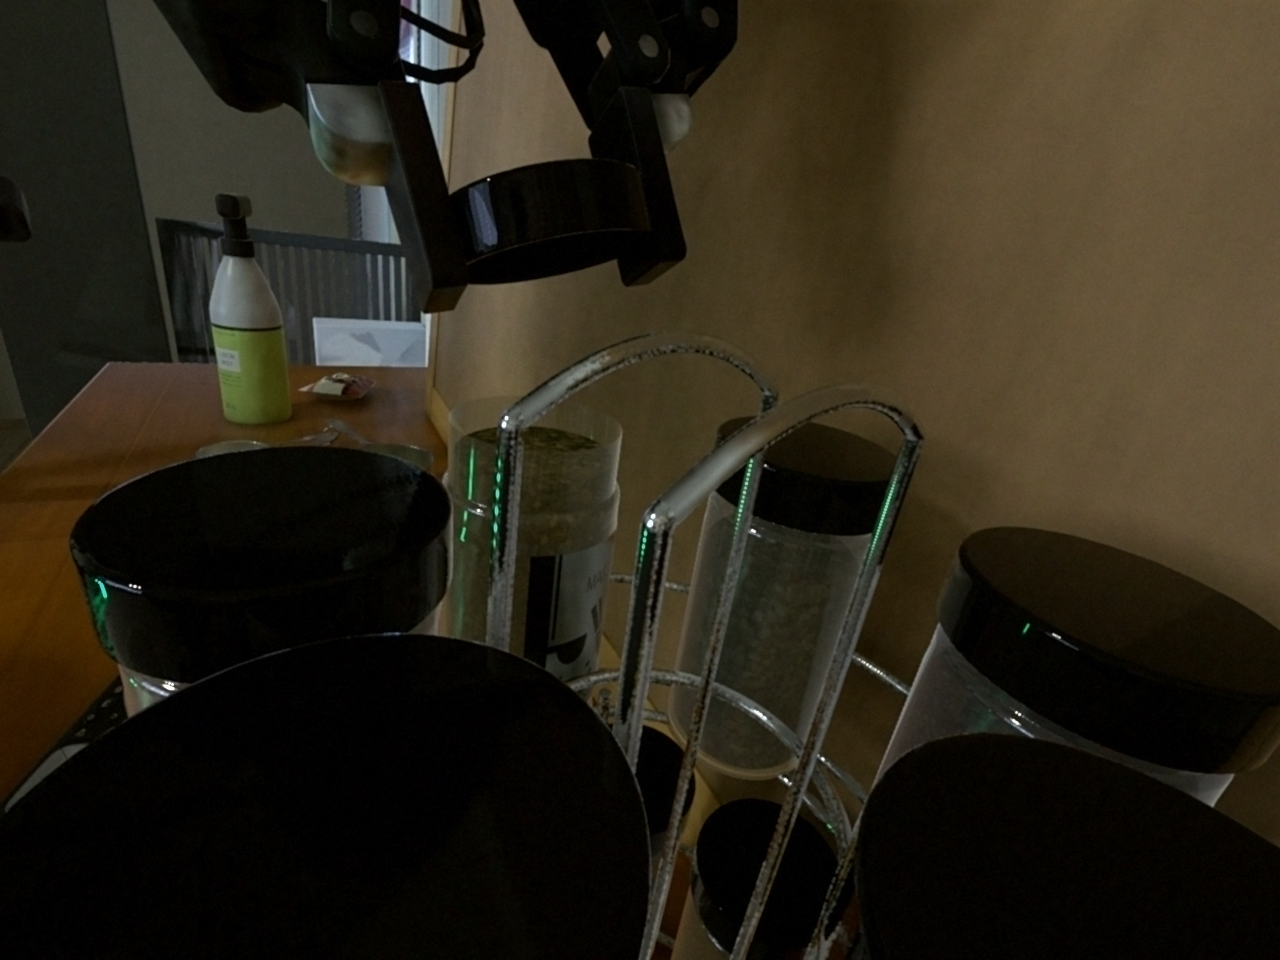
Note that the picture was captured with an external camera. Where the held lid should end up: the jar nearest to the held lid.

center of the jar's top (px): [535, 451]
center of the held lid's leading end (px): [554, 260]
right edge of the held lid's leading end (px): [653, 240]
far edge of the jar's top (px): [537, 426]
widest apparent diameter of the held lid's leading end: 209 px
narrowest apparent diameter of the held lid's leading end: 40 px
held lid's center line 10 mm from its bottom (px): [542, 212]
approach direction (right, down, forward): [-0.13, 0.91, 0.39]
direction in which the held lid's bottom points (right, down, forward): [0.21, 0.96, 0.20]
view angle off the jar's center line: 69°
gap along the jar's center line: 43 mm
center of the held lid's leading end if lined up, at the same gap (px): [549, 261]
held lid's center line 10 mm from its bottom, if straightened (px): [557, 210]
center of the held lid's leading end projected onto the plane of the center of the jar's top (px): [540, 442]
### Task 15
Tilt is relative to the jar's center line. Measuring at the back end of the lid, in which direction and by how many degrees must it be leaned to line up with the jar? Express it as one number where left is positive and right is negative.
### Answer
-18°
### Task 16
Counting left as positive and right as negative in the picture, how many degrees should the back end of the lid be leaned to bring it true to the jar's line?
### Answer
-18°
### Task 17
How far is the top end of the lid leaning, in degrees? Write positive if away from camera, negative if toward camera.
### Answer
+14°
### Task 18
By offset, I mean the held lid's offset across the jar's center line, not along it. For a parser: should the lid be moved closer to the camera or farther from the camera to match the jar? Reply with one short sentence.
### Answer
It should be moved closer to the camera.
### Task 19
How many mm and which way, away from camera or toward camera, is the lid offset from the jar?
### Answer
7 mm away from the camera.
